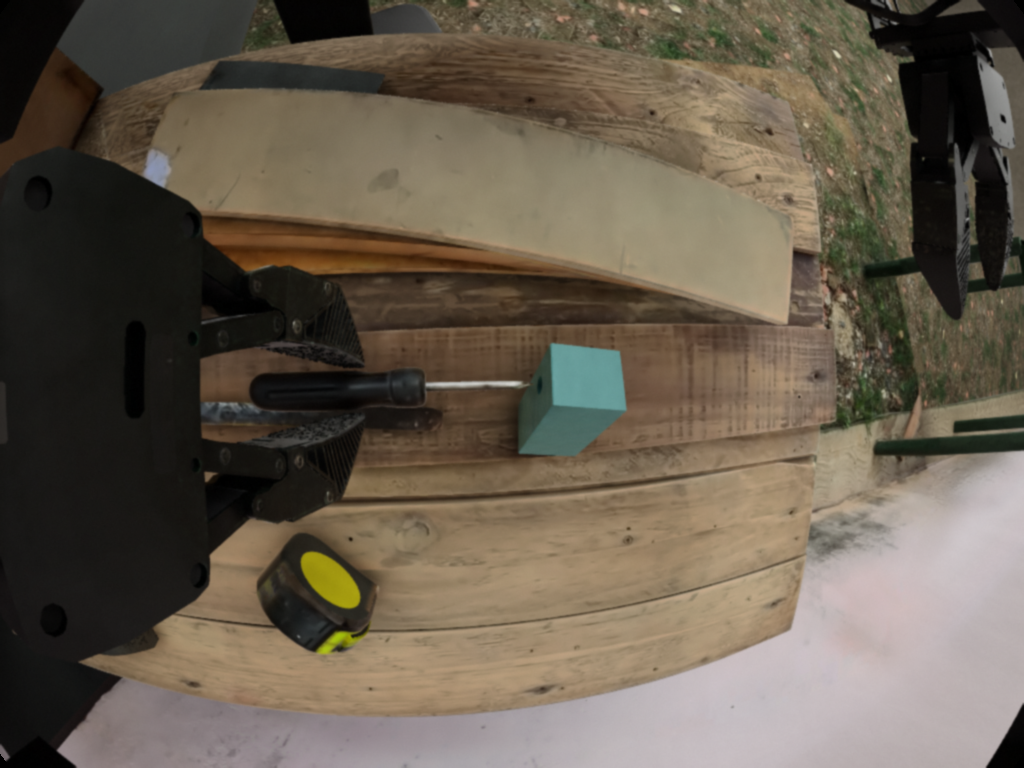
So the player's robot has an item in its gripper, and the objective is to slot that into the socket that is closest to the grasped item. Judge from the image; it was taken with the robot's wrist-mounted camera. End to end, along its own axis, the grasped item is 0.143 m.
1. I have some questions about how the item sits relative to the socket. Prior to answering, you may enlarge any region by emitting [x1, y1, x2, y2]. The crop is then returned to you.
[450, 330, 550, 430]
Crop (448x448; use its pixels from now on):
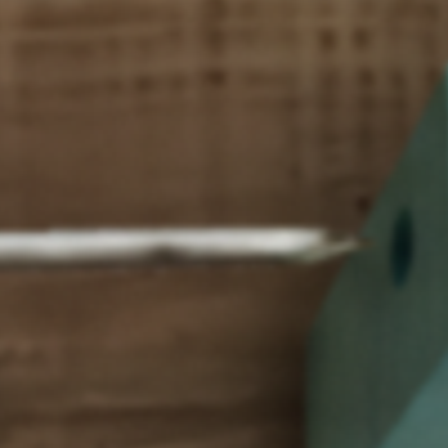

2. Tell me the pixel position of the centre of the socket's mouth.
[402, 247]

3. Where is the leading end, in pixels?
[373, 243]

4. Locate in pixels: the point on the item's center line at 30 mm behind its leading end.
[99, 249]

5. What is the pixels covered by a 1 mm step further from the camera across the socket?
2.1

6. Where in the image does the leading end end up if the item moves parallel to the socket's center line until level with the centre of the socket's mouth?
[391, 245]

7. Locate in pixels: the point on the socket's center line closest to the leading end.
[383, 245]

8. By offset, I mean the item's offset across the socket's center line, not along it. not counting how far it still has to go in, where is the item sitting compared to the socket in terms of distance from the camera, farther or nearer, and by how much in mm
farther, 5 mm

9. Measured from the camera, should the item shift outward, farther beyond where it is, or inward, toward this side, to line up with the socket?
Inward

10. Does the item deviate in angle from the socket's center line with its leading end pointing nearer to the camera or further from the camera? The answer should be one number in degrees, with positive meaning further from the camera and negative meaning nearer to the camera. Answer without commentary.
0

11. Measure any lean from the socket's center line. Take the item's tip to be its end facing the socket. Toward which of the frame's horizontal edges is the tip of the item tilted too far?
Toward the top edge
